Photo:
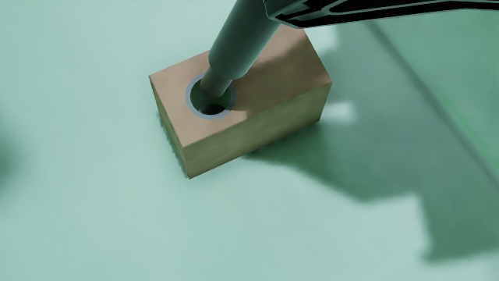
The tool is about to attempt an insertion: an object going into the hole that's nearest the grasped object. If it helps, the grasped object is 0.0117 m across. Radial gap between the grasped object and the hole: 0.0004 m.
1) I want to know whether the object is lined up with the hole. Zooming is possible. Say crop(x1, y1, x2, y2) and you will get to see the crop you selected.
crop(160, 30, 280, 150)
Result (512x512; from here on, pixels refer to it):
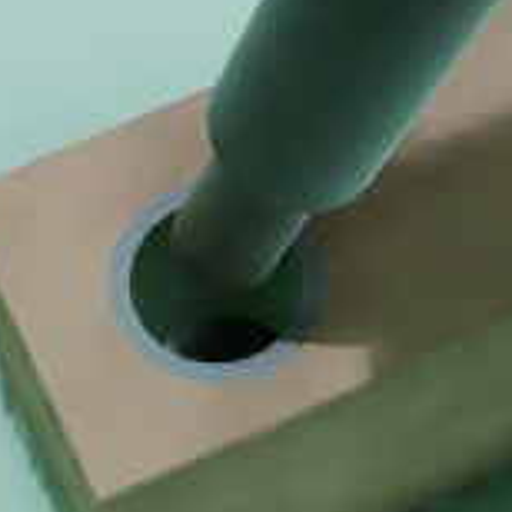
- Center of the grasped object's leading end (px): (222, 244)
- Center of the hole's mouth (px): (216, 281)
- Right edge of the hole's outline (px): (304, 274)
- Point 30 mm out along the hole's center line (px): (202, 105)
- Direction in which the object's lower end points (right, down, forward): [-0.25, 0.25, 0.93]
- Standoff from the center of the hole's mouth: 3.3 mm
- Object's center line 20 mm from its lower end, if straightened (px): (214, 128)
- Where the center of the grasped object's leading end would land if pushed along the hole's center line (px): (223, 261)

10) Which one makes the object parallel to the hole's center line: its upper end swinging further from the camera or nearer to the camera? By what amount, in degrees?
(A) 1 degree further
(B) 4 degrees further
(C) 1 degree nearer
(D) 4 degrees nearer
B

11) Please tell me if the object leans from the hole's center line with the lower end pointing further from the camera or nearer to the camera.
Further

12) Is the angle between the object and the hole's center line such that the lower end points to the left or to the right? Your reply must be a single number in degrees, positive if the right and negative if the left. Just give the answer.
-13

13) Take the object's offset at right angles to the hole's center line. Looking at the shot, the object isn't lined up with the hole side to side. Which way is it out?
Right

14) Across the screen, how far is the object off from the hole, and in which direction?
0.6 mm to the right

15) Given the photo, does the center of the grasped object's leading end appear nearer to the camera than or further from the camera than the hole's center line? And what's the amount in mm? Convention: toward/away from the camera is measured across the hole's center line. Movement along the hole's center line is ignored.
1.5 mm further

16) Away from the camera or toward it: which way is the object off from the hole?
away
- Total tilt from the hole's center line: 14 degrees
